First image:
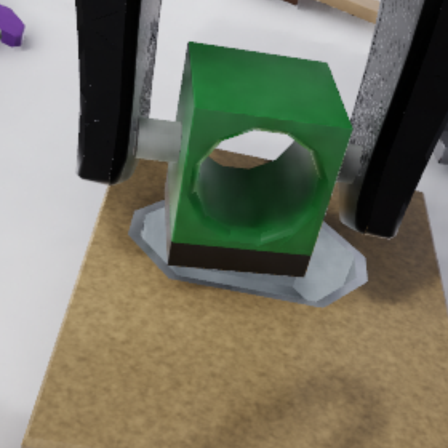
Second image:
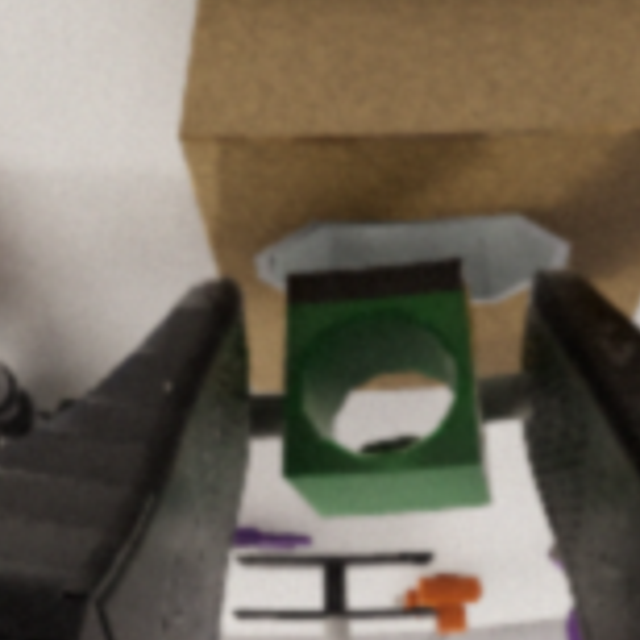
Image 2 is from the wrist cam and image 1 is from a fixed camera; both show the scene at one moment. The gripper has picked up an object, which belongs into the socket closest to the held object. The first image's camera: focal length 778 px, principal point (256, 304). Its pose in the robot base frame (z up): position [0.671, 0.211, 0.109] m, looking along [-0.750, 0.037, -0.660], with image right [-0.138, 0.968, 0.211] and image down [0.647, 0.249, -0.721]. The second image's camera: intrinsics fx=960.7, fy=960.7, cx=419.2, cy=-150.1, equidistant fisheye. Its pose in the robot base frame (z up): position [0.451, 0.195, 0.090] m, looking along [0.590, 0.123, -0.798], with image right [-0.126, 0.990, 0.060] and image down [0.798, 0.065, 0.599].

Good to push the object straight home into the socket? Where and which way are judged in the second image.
No. Shift the object 4.0 mm right and 2.3 mm to the near side. Then guide it straight in.
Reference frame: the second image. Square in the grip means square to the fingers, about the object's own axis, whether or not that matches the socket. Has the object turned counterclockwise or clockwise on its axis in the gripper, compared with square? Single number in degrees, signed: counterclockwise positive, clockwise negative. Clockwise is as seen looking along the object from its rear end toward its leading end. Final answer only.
9
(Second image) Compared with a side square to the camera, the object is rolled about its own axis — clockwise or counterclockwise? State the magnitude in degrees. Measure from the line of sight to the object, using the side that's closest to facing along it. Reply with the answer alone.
8 degrees counterclockwise
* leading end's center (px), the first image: (231, 233)
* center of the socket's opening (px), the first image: (250, 246)
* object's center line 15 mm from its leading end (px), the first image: (249, 156)
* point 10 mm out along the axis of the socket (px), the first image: (263, 198)
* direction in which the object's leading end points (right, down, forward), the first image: [-0.21, 0.73, 0.65]
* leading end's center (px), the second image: (385, 299)
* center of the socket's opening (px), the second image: (413, 266)
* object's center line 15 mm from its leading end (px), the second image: (389, 402)
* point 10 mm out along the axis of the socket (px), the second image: (418, 333)
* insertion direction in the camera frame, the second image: [-0.06, -0.60, 0.80]
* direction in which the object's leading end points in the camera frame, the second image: [-0.06, -0.59, 0.80]
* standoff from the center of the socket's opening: 3.6 mm
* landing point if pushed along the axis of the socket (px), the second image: (384, 275)
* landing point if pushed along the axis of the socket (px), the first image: (227, 250)
